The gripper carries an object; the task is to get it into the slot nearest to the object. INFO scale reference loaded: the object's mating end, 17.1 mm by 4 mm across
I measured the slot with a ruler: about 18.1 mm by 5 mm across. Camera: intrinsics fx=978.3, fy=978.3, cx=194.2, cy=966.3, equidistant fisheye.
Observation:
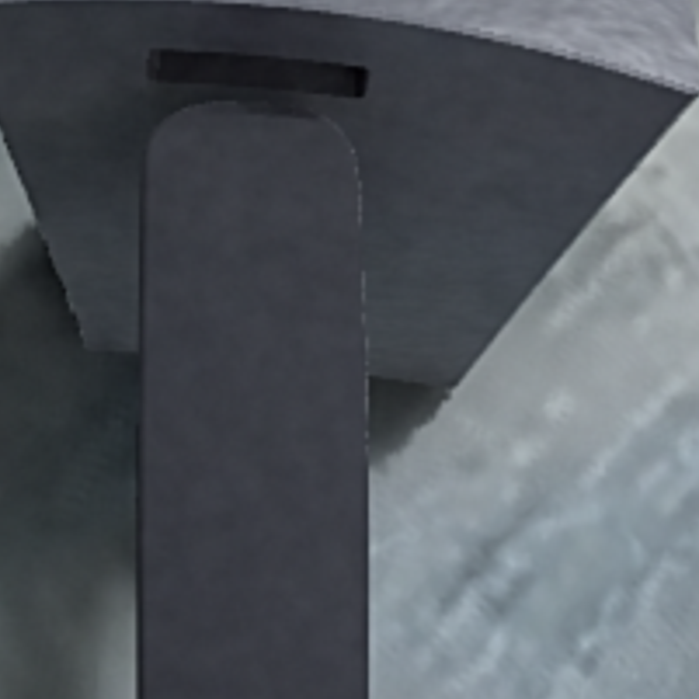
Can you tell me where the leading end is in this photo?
(248,112)
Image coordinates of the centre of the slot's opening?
(256,71)
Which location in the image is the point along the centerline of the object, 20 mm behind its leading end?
(250,312)
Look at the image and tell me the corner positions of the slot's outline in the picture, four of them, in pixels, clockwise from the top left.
(142,48), (372,68), (364,100), (146,81)
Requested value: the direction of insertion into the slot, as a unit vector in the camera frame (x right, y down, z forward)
[0.09, -0.96, -0.27]
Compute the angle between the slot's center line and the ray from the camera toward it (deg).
53 deg
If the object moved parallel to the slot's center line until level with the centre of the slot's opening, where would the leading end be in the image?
(251,83)
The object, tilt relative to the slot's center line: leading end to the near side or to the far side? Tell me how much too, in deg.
Far side, 1 deg
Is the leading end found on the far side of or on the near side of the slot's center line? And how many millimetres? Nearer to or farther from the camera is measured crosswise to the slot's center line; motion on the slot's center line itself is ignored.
Far side, 1.9 mm
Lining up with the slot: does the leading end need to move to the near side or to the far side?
Near side
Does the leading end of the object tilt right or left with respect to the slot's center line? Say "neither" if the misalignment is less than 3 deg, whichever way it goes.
Left
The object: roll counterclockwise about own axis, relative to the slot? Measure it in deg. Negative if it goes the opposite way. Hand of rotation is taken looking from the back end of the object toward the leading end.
-1
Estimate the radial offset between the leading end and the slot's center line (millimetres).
1.9 mm
